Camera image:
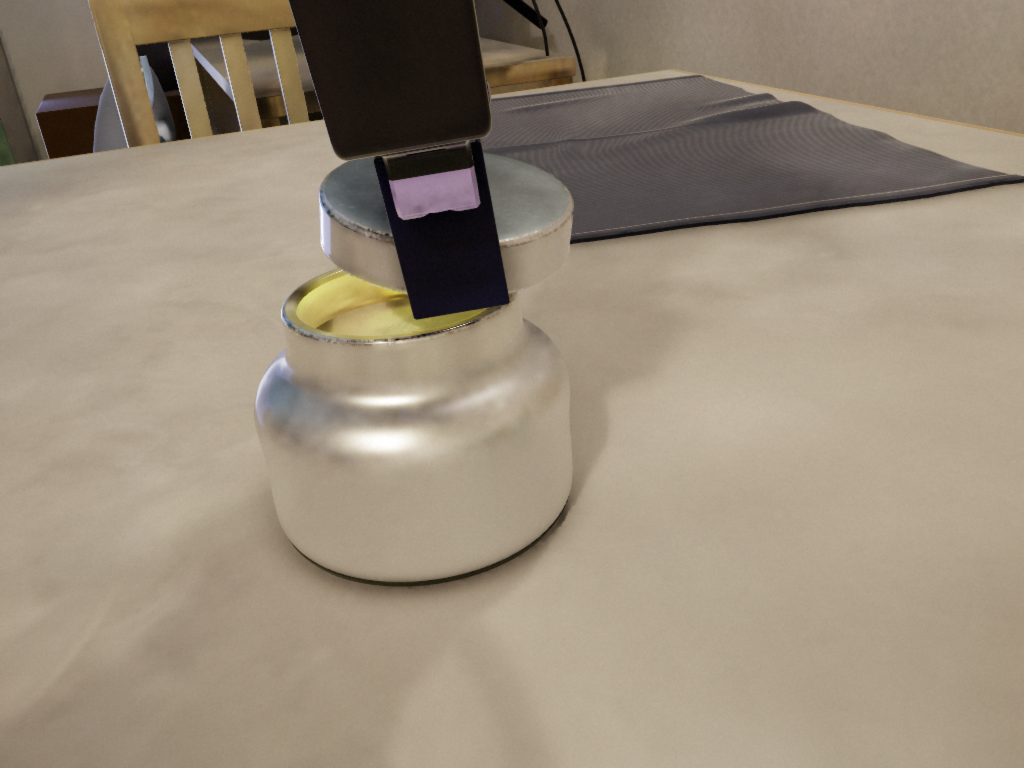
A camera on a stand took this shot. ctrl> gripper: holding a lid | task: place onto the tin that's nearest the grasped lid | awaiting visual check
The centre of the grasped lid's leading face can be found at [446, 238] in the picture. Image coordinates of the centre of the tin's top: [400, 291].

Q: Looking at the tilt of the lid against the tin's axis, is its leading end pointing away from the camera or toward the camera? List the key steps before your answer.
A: Leading end at [446, 238]
10 mm back along its center line: [447, 202]
If it were straight, that would be at [442, 200]
The difference has a component of 1.5 px toward the camera
At about 1.08 px/mm, that's 1.5 / 1.08 = 1.4 mm
Its tail end leans asin(1.4 / 10) = 8° that way, so its leading end points away from the camera
So: away
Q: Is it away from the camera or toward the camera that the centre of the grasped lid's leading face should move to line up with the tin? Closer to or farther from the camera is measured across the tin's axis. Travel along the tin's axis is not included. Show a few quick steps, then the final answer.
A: Leading end at [446, 238], tin at [400, 291]
Gap along the axis ≈ 8.6 mm
Pushed straight on, it lands at [449, 270]
Its miss has a component of 15.7 px away from the camera
Scale that way ≈ 1.35 px/mm
Offset = 15.7 / 1.35 = 11.6 mm
So: toward
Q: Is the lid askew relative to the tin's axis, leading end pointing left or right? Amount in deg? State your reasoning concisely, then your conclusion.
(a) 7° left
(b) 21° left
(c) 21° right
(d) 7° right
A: Leading end at [446, 238]
10 mm back along its center line: [447, 202]
If it were straight, that would be at [442, 200]
The difference has a component of 5.1 px right
At about 3.98 px/mm, that's 5.1 / 3.98 = 1.3 mm
Its tail end leans asin(1.3 / 10) = 7° that way, so its leading end points left
So: a
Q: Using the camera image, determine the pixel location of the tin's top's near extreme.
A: [402, 339]
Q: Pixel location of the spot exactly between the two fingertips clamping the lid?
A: [453, 252]
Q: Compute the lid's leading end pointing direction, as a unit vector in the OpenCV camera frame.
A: [-0.07, 0.82, 0.57]
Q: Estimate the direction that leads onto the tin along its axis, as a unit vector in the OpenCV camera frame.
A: [0.07, 0.89, 0.46]
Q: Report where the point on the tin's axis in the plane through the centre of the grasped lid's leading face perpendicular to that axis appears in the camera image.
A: [395, 259]
